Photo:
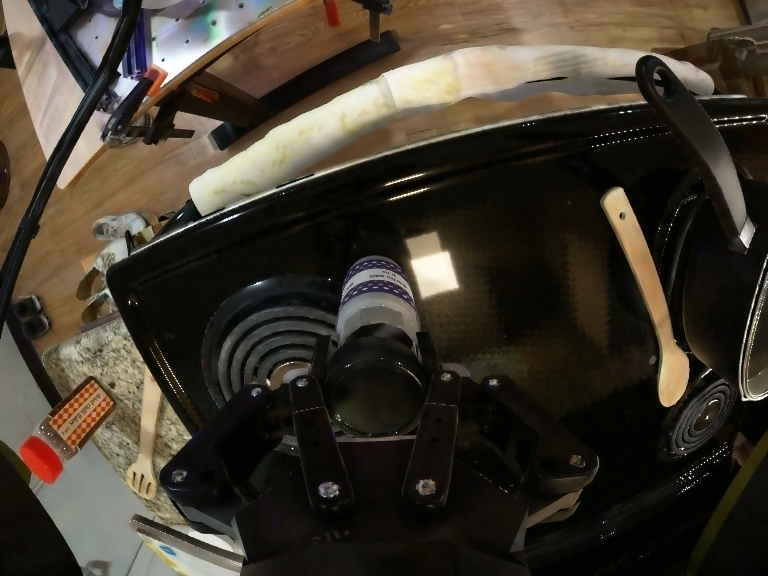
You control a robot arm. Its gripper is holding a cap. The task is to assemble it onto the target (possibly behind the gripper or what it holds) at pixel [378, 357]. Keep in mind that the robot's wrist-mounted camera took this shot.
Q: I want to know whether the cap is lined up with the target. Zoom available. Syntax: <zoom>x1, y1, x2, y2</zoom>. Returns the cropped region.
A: <zoom>290, 280, 470, 460</zoom>
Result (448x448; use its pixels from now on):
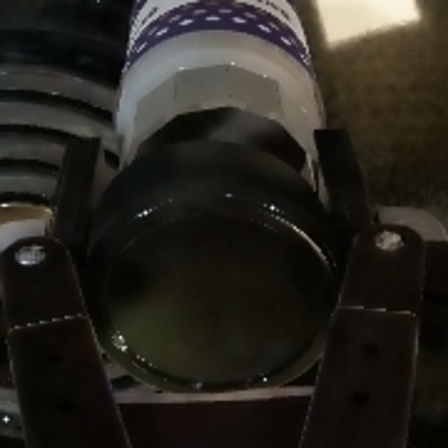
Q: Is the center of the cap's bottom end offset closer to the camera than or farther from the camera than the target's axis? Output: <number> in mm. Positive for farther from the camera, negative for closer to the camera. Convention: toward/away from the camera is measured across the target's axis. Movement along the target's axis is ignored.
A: 8
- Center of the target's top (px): [220, 193]
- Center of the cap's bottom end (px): [209, 242]
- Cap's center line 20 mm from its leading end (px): [212, 305]
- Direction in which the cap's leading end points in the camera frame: [-0.04, -0.31, 0.95]
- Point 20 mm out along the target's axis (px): [223, 252]
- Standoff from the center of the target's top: 5 mm
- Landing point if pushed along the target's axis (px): [209, 229]
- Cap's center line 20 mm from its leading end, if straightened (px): [211, 306]
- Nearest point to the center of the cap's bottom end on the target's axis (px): [221, 205]
